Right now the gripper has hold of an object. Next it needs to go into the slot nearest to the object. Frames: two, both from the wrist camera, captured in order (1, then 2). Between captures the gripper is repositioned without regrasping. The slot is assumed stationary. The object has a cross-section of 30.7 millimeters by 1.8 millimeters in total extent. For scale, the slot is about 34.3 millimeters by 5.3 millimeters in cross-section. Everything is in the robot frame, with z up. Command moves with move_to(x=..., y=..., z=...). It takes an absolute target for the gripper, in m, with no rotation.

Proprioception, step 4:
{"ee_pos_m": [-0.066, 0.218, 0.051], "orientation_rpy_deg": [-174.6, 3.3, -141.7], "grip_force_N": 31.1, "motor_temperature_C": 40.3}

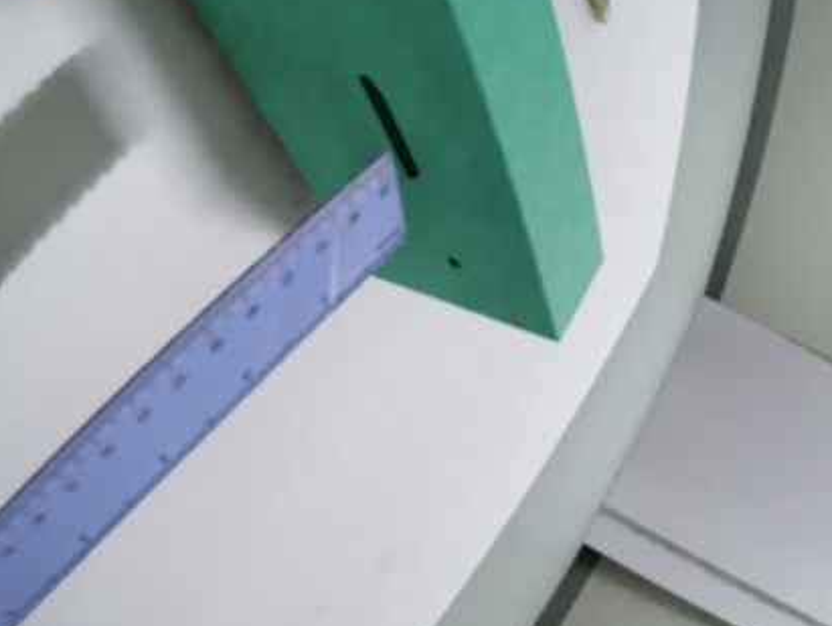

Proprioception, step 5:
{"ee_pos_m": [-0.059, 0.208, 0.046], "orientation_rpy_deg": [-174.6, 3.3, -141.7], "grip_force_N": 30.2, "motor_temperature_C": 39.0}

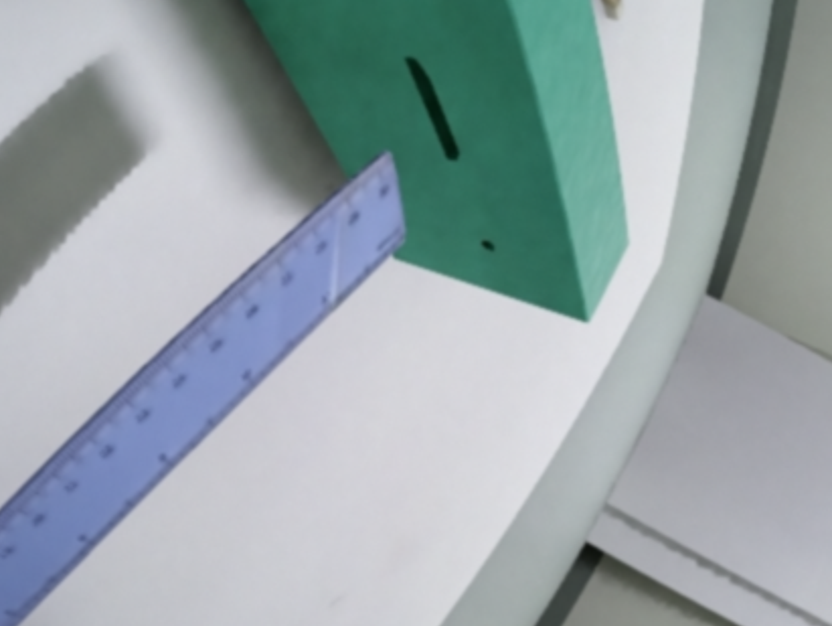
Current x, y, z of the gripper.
[-0.059, 0.208, 0.046]
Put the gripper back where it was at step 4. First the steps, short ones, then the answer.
Now at [-0.059, 0.208, 0.046]
Move by [-0.007, 0.010, 0.005]
x: -0.059 - 0.007 = -0.066
y: 0.208 + 0.010 = 0.218
z: 0.046 + 0.005 = 0.051
=> move_to(x=-0.066, y=0.218, z=0.051)
